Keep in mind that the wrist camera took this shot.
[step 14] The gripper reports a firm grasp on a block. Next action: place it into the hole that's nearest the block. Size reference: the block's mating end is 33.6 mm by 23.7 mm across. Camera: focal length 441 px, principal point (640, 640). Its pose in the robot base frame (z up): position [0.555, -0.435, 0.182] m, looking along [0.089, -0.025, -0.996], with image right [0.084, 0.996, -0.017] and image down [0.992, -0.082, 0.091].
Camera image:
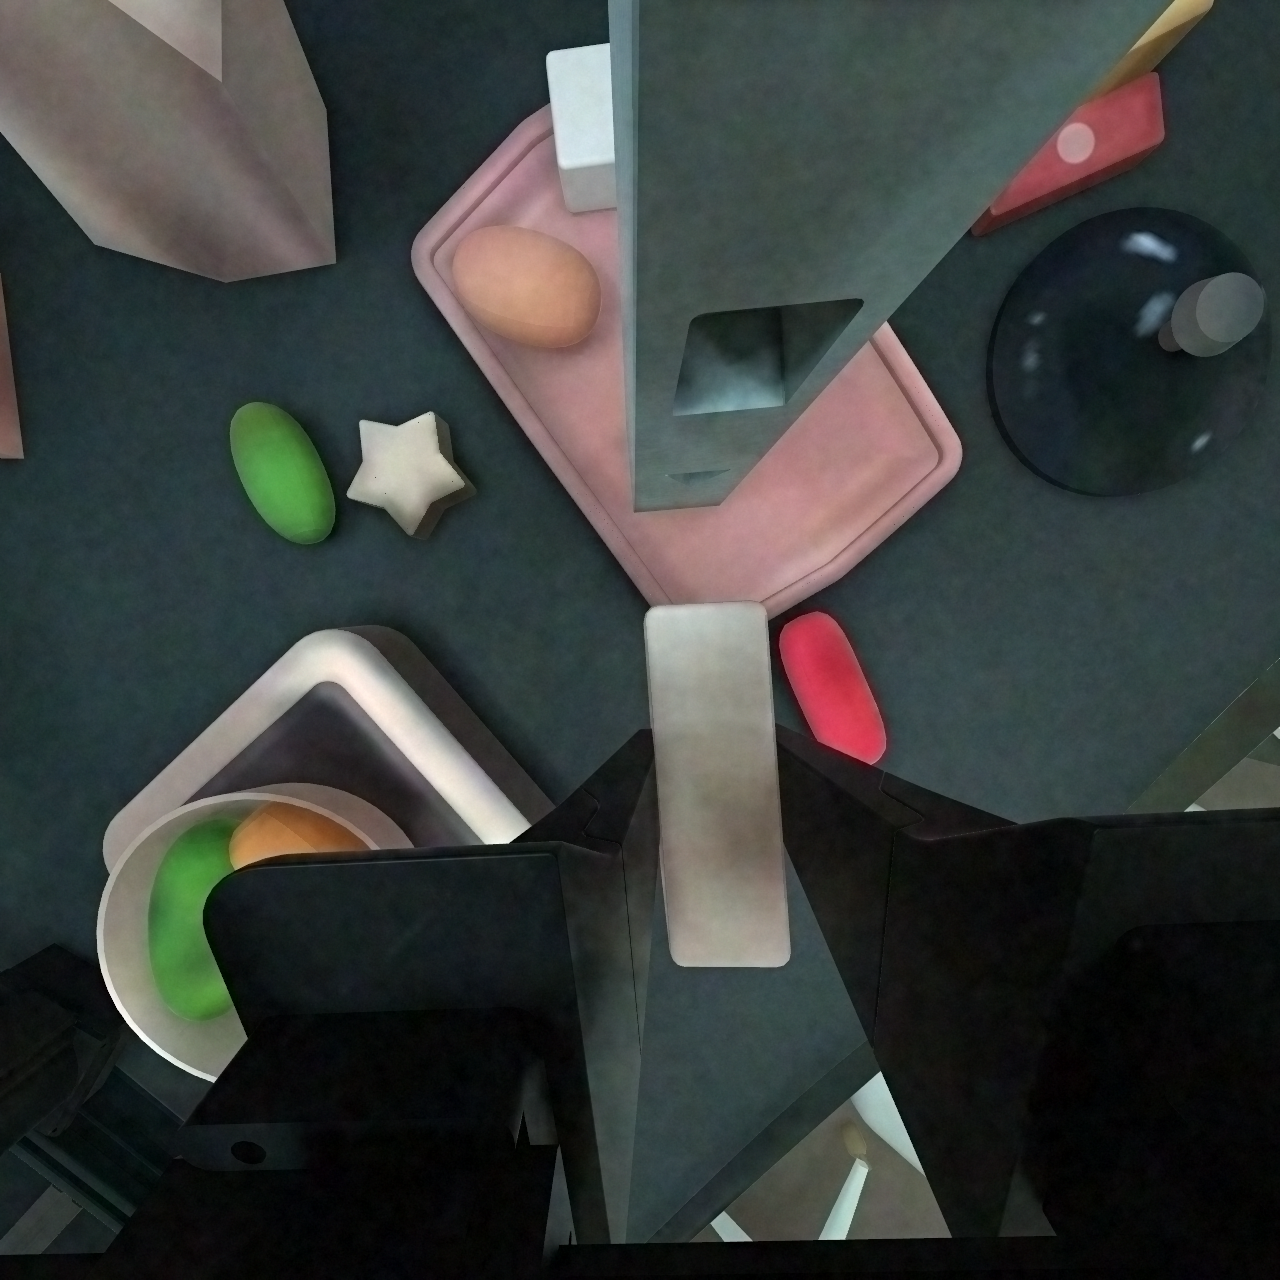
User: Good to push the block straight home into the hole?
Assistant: No. Tilt the block's back end 3.5 degrees away from the camera, pivoting on its leading end. Move the block 13.5 mm right and 15.2 mm toward the camera. Then guide it straight in.
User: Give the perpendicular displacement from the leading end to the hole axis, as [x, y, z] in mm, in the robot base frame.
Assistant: [0.0, 10.7, 17.3]
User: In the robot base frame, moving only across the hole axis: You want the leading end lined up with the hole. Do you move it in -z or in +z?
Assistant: +z
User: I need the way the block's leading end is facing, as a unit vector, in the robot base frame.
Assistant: [-1.00, 0.02, -0.06]
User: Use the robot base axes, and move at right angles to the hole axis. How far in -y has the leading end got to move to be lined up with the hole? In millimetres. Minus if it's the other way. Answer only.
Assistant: -10.7
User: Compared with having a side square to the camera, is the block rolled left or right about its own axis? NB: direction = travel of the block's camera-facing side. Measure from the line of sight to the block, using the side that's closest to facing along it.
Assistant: right
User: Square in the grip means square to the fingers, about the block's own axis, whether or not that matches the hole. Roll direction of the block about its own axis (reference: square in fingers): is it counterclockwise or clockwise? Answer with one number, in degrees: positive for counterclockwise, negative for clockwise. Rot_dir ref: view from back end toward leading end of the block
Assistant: -1.7
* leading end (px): (694, 605)
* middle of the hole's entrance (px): (748, 369)
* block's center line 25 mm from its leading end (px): (701, 715)
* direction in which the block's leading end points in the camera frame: [-0.07, -1.00, -0.03]
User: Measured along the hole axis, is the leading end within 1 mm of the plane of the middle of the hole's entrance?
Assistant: no
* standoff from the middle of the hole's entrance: 41.1 mm
